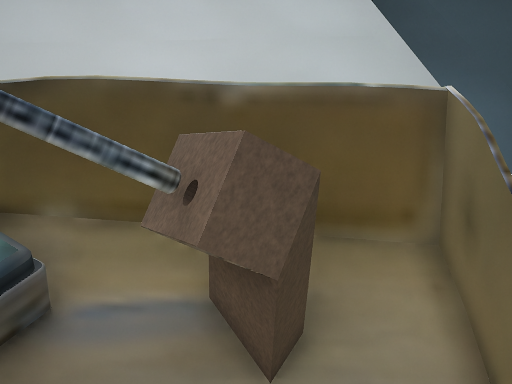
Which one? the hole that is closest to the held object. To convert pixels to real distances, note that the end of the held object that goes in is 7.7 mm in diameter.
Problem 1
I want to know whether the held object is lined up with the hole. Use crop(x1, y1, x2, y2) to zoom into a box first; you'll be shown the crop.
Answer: crop(90, 120, 230, 260)
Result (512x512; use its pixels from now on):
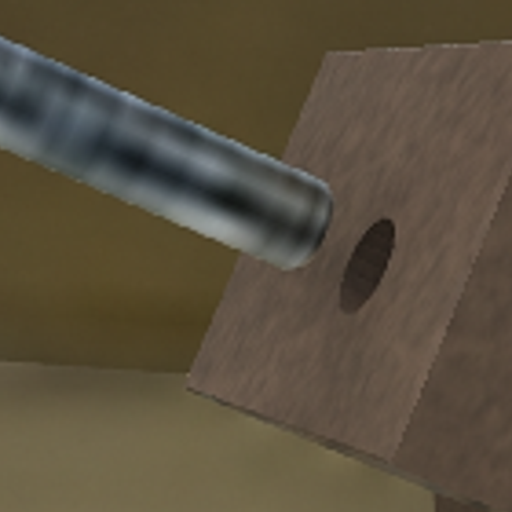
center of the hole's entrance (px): [366, 265]
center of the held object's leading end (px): [316, 230]
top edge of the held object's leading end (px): [336, 186]
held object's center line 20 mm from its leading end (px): [88, 131]
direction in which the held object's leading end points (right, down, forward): [0.84, 0.38, 0.38]
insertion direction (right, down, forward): [0.81, 0.39, 0.44]
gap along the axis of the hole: 6 mm
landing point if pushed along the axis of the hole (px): [377, 258]
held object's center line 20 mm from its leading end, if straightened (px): [93, 128]
